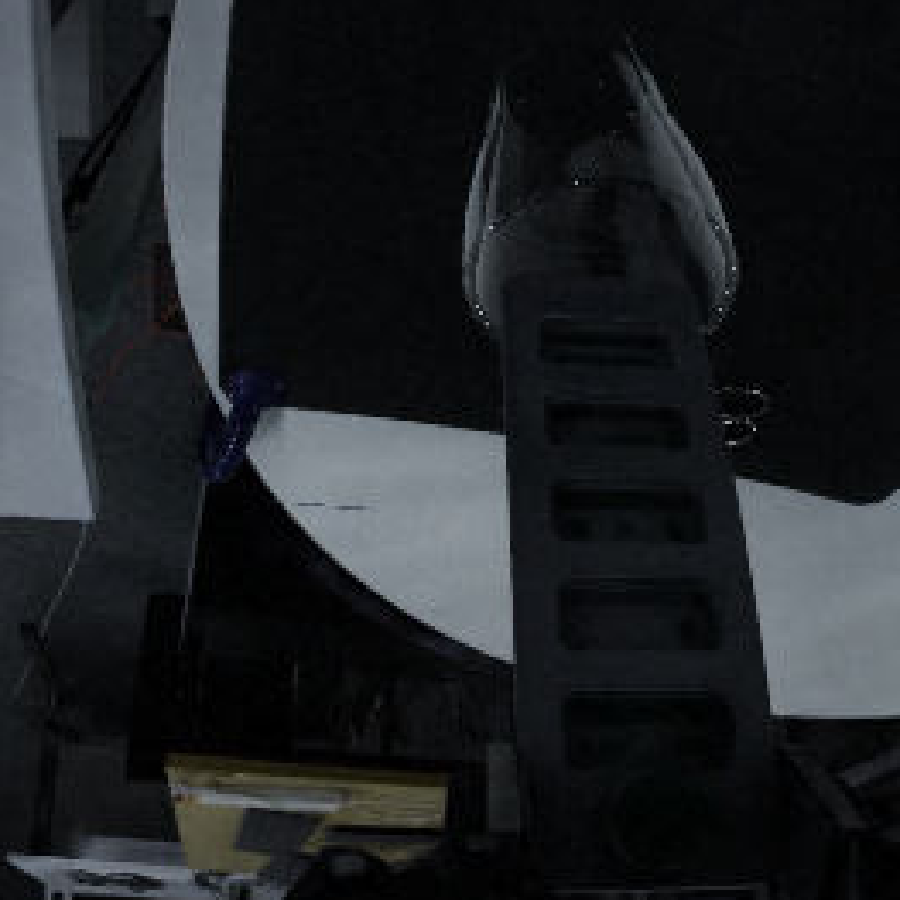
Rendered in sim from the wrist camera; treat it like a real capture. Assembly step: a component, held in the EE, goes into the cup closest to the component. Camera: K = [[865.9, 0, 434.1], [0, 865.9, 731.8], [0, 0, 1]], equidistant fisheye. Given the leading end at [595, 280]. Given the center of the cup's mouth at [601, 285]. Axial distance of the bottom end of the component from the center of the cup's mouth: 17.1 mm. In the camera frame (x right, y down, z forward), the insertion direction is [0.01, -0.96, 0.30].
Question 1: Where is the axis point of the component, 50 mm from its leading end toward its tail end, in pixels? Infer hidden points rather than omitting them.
[617, 430]

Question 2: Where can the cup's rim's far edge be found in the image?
[612, 365]

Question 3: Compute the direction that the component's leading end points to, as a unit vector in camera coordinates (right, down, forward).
[0.01, -0.95, 0.31]

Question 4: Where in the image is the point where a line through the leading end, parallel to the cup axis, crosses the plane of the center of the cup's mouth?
[588, 238]

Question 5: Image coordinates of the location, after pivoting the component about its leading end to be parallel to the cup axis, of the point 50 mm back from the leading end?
[615, 432]

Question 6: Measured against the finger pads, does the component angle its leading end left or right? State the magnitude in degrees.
left, 1°

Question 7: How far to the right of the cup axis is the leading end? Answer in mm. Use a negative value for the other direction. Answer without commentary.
-1.5

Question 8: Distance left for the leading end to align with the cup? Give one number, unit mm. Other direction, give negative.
-1.5

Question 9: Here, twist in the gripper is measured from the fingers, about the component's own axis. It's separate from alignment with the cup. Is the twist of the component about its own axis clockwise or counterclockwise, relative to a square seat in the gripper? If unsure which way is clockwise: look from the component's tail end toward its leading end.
clockwise

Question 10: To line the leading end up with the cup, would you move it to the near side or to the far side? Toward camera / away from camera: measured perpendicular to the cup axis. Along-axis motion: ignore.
far side

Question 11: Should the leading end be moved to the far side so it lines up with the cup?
yes

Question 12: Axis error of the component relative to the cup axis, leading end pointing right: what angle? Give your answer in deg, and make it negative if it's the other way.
0

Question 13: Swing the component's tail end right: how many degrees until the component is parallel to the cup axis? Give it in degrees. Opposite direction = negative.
0

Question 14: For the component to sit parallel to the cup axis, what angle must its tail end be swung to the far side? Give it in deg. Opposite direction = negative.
1
